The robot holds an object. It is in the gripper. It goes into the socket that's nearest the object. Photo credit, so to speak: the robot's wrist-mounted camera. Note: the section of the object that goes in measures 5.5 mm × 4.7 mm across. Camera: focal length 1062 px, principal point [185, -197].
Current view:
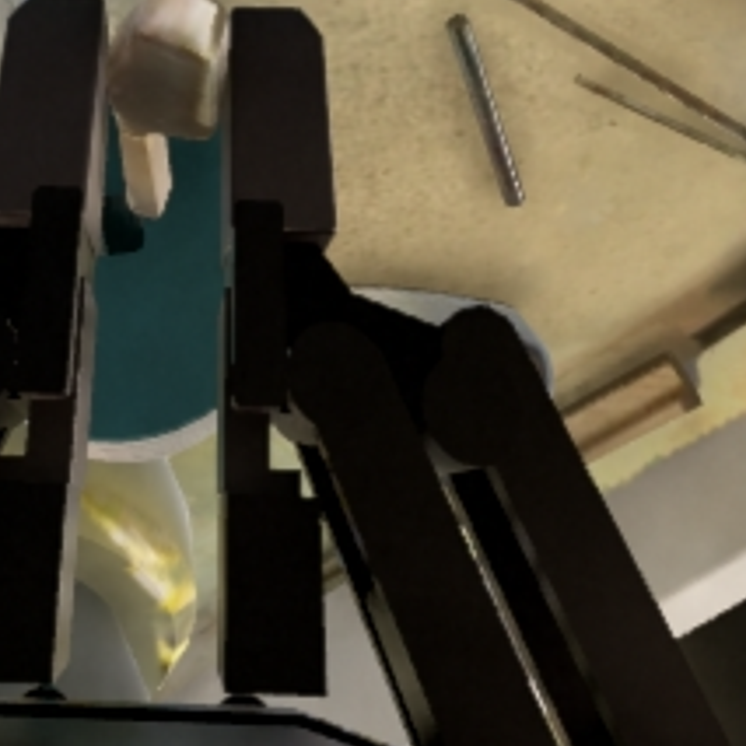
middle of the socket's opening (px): [117, 223]

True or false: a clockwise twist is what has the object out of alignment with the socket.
True

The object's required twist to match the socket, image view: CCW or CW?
CCW
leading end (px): [149, 196]

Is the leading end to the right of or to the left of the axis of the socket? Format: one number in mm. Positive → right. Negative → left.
5

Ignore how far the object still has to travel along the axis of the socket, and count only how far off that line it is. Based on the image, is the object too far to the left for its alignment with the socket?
No

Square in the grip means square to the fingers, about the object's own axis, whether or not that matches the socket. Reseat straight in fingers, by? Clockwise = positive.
-16°

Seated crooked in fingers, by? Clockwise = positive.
+16°
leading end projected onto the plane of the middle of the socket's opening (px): [150, 204]

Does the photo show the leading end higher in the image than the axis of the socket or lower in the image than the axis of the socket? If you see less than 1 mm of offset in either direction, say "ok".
higher

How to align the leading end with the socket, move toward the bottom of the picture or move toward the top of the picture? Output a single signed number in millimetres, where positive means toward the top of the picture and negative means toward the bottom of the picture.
-3

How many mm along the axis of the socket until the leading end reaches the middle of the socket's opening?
Unclear from nearly end-on: roughly 0 to 13 mm. A look from the side would settle it.
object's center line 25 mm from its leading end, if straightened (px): [143, 139]
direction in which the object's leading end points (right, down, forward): [0.00, 0.56, 0.83]
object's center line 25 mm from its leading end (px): [143, 142]
